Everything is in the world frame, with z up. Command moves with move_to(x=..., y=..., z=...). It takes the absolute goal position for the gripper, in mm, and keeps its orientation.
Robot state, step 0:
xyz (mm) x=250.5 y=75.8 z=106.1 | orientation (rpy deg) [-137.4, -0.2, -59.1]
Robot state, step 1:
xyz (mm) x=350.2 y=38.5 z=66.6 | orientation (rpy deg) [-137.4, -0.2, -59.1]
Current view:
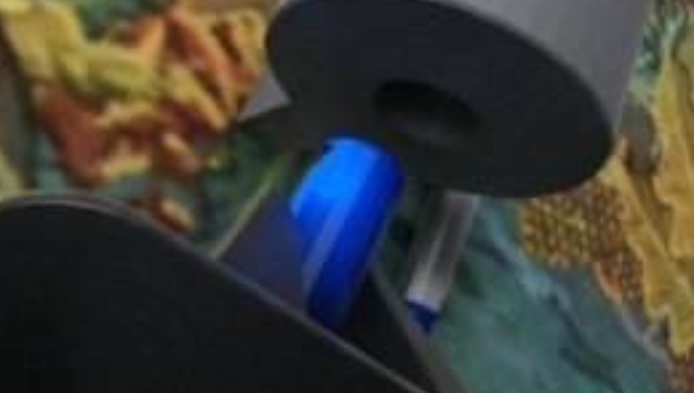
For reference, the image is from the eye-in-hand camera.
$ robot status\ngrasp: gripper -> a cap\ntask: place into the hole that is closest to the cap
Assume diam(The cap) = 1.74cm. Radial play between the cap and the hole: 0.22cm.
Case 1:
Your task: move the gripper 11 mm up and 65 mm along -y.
move_to(x=350.2, y=-26.5, z=77.6)

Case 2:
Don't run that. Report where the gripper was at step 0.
x=250.5 y=75.8 z=106.1
